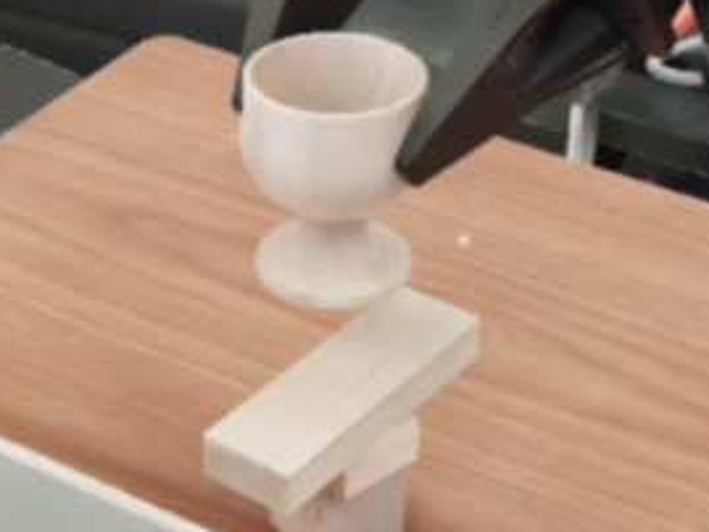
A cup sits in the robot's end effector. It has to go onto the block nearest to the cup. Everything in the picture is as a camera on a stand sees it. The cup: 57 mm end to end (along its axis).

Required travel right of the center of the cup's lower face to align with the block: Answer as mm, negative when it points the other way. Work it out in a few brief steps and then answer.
Lower end at [333, 267], block at [346, 372]
Gap along the axis ≈ 31.7 mm
Pushed straight on, it lands at [332, 362]
Its miss has a component of 14.2 px left
Scale that way ≈ 3.61 px/mm
Offset = 14.2 / 3.61 = 3.9 mm
Final answer: 3.9

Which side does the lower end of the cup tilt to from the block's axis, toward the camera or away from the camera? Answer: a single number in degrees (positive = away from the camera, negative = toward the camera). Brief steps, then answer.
If it were straight, the cup would be seen about 56° from end-on
It's seen about 57° from end-on
Its back end leans 57 - 56 = 1° away from the camera, so its lower end points toward the camera
Final answer: -1

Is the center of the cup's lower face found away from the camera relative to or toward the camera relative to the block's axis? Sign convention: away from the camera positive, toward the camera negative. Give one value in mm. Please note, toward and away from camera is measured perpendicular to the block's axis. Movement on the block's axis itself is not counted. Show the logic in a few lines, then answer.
Lower end at [333, 267], block at [346, 372]
Gap along the axis ≈ 31.7 mm
Pushed straight on, it lands at [332, 362]
Its miss has a component of 10.2 px away from the camera
Scale that way ≈ 2.17 px/mm
Offset = 10.2 / 2.17 = 4.7 mm
Final answer: 4.7

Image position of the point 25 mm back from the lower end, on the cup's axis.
[334, 185]

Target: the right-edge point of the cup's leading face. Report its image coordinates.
[410, 268]

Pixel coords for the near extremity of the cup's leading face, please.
[332, 310]

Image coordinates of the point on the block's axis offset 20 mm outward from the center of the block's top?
[347, 313]

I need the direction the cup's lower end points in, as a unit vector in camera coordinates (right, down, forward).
[-0.01, 0.78, 0.62]

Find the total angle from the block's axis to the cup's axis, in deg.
1°

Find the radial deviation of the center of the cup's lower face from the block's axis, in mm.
6.1 mm
